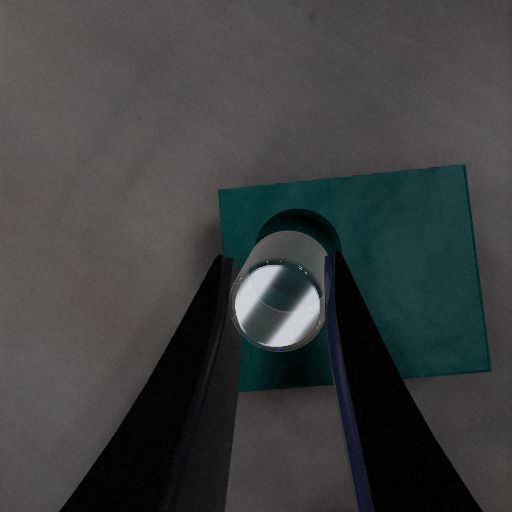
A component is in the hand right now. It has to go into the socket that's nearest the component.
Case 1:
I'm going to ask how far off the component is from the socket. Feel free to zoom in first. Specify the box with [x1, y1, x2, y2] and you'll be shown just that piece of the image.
[170, 180, 380, 390]
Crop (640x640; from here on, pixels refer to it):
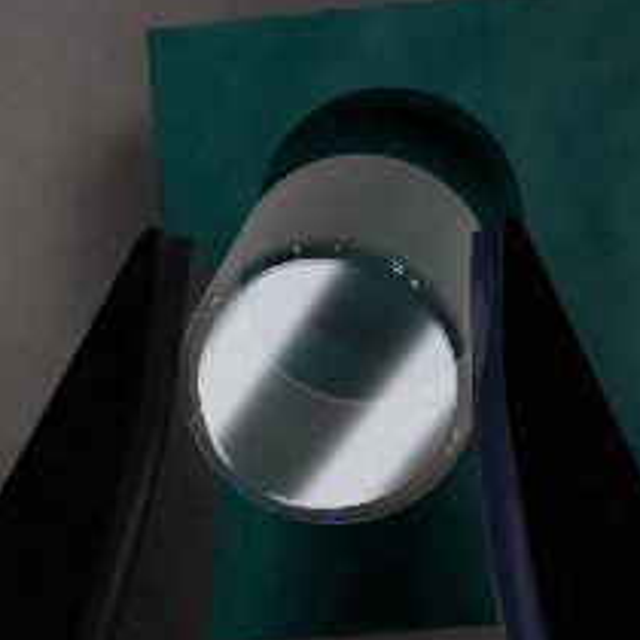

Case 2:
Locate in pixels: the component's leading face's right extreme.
[494, 286]

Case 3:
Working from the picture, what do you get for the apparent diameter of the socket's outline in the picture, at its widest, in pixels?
266 px

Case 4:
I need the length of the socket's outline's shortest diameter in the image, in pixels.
262 px

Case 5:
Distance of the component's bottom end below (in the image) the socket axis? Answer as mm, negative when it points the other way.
+5.7

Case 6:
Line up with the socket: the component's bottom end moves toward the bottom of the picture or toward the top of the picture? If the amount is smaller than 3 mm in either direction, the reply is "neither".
up

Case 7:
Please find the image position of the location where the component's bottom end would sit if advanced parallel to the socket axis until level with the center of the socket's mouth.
[362, 287]

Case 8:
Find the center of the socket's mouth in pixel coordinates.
[389, 217]

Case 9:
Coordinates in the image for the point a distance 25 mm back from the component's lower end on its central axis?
[325, 386]

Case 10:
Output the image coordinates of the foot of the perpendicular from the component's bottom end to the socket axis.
[390, 210]

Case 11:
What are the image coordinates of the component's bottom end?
[362, 283]

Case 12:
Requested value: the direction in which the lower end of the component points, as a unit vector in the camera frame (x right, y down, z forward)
[0.15, -0.23, 0.96]

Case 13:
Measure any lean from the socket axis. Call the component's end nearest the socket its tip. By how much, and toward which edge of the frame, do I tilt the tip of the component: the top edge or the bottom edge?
18.1° toward the bottom edge

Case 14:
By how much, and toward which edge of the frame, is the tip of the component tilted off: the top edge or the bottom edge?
18.1° toward the top edge

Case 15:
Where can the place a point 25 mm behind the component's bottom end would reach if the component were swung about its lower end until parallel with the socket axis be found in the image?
[361, 263]

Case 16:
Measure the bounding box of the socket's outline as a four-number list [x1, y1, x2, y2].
[257, 86, 522, 350]

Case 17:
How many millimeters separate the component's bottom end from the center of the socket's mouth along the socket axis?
Unclear when looking along the axis: roughly 0 to 8 mm. A look from the side would help.

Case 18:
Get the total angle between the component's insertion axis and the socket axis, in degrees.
18.9°
